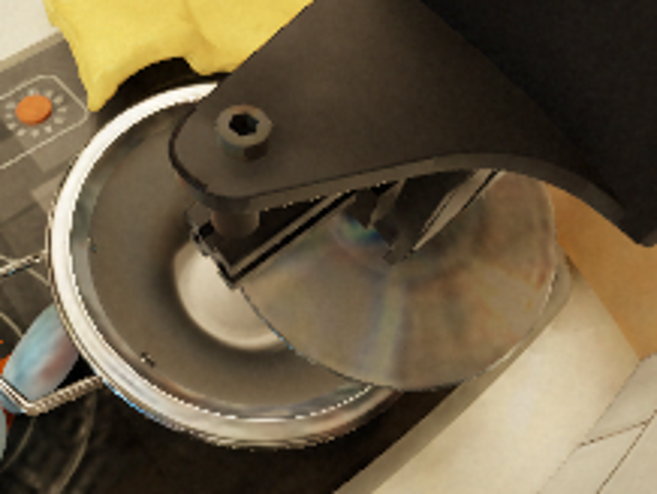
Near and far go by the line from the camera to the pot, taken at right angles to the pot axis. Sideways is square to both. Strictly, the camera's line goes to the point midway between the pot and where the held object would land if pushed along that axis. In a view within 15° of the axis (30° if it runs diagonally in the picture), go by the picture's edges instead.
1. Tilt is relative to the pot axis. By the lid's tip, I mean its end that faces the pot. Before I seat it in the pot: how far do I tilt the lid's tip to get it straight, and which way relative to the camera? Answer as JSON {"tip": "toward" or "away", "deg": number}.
{"tip": "toward", "deg": 9}
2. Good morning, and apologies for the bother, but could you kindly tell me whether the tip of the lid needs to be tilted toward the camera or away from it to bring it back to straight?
Toward
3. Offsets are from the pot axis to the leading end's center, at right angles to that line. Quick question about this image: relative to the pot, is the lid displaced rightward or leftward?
It's displaced rightward.
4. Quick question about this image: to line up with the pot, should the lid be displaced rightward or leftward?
It should be displaced leftward.
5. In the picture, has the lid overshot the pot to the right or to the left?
It has overshot to the right.
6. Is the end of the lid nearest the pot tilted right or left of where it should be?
right
